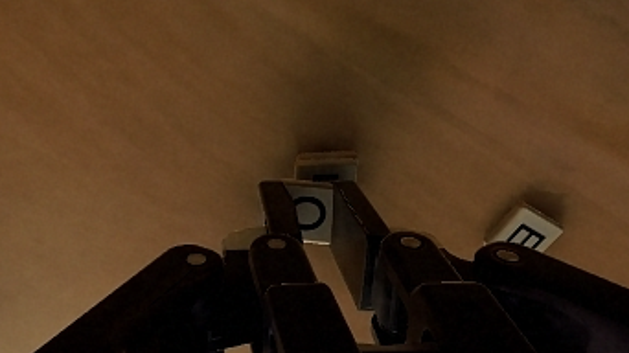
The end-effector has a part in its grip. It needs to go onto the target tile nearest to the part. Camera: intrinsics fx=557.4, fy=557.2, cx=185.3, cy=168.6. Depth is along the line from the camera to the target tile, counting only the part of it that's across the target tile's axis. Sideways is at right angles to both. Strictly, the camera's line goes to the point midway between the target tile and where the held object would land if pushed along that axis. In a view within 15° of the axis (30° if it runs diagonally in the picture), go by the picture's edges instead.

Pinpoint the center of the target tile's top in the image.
(325, 190)
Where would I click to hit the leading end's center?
(303, 209)
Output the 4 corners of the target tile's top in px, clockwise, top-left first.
(296, 164), (358, 161), (353, 216), (294, 218)
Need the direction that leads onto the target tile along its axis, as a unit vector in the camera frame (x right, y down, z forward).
[-0.02, -0.41, 0.91]
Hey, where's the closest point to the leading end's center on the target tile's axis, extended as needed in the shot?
(329, 197)
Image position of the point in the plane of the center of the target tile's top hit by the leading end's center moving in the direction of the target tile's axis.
(300, 202)
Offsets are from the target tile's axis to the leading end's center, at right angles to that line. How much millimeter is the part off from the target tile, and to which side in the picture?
8.4 mm to the left
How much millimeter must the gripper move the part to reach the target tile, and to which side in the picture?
8.4 mm to the right
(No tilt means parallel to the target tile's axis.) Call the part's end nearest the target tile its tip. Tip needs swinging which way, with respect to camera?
Toward the camera.
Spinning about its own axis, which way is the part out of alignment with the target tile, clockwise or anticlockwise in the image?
It's out clockwise.
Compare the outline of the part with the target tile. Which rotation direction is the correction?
Counterclockwise
